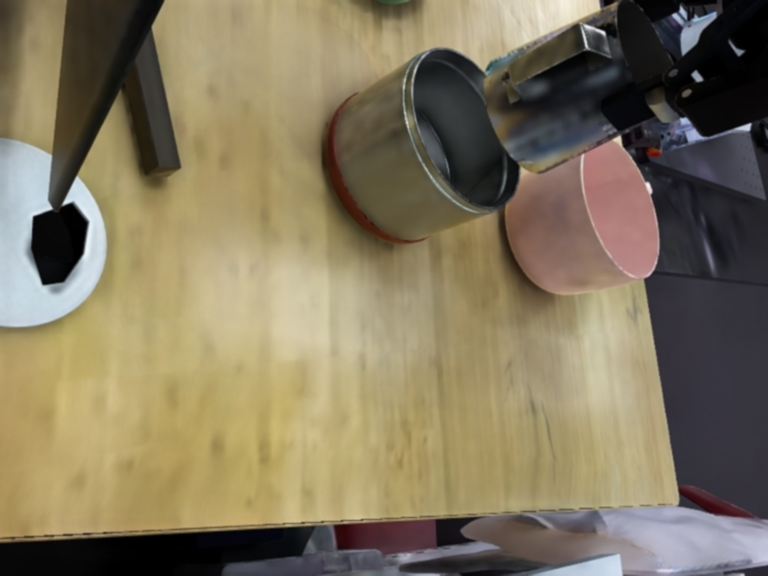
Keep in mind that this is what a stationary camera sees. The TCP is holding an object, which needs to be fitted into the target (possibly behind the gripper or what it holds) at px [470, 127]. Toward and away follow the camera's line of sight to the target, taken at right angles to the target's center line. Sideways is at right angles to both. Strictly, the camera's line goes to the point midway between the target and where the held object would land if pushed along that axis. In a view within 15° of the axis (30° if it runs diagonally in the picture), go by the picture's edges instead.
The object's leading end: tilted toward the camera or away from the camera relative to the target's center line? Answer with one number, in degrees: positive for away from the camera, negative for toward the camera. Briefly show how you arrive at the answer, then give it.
If it were straight, the object would be seen about 62° from end-on
It's seen about 63° from end-on
Its rear end leans 63 - 62 = 1° away from the camera, so its leading end points toward the camera
=> -1
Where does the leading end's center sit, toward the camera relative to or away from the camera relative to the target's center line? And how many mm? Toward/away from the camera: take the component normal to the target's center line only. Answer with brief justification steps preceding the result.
Leading end at (521, 115), target at (470, 127)
Gap along the axis ≈ 32.8 mm
Pushed straight in, it lands at (480, 134)
Its miss has a component of 6.7 px away from the camera
Scale that way ≈ 0.8 px/mm
Offset = 6.7 / 0.8 = 8.4 mm
=> Away, 8.4 mm
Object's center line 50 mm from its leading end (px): (590, 82)
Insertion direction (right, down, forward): [-0.70, 0.24, 0.67]
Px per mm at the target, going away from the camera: 0.8
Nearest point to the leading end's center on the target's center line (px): (510, 107)
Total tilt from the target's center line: 1°
